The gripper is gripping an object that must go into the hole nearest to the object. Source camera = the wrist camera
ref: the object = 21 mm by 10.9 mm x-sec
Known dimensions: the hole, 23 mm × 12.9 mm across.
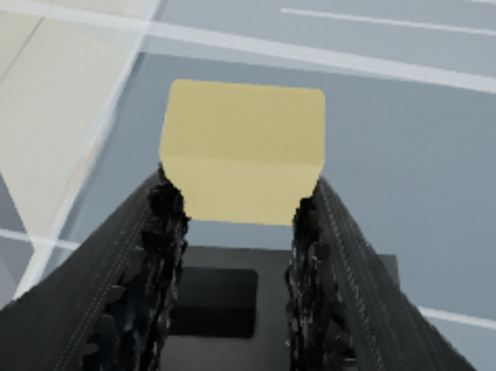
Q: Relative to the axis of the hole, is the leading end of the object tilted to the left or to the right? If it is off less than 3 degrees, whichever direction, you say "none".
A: none

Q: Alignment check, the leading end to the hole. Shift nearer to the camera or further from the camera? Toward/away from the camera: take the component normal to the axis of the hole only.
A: Nearer

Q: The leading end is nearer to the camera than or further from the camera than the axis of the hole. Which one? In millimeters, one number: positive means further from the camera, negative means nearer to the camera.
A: 3.0

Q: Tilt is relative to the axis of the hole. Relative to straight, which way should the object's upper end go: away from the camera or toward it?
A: Its upper end should go away from the camera.

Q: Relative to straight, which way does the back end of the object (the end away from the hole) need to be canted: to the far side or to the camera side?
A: Far side
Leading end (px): (242, 190)
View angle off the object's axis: 15 degrees
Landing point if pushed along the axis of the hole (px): (242, 279)
